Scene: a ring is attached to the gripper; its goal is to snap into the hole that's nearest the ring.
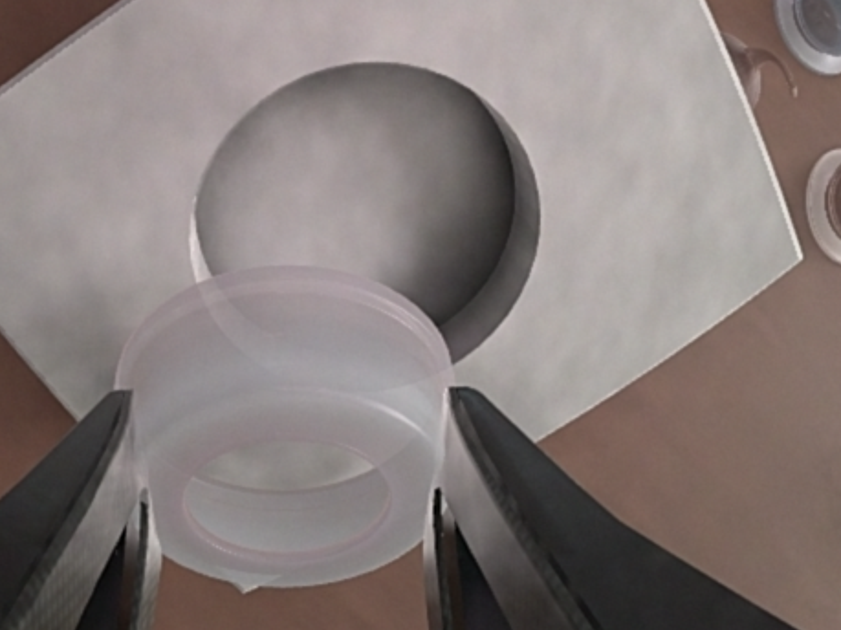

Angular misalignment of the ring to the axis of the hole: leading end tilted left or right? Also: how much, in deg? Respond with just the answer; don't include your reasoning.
4 deg right

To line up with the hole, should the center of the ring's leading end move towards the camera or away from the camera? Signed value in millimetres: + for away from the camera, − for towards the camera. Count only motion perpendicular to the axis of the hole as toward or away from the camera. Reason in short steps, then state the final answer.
Leading end at (284, 396), hole at (370, 240)
Gap along the axis ≈ 5.8 mm
Pushed straight in, it lands at (282, 374)
Its miss has a component of 113.6 px away from the camera
Scale that way ≈ 6.62 px/mm
Offset = 113.6 / 6.62 = 17.2 mm
Answer: -17.2

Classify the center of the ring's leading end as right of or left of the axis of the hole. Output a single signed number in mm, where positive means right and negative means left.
-15.0

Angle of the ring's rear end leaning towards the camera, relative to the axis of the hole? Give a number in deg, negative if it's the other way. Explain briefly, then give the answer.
Leading end at (284, 396)
10 mm back along its center line: (286, 454)
If it were straight, that would be at (288, 440)
The difference has a component of 14.0 px away from the camera
At about 6.48 px/mm, that's 14.0 / 6.48 = 2.2 mm
Its rear end leans asin(2.2 / 10) = 13° that way, so its leading end points towards the camera
Answer: -13
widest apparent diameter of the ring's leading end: 336 px
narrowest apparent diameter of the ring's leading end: 233 px
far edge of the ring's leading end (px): (313, 494)
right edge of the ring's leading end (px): (451, 369)
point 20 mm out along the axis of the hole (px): (396, 309)
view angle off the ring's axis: 46 deg
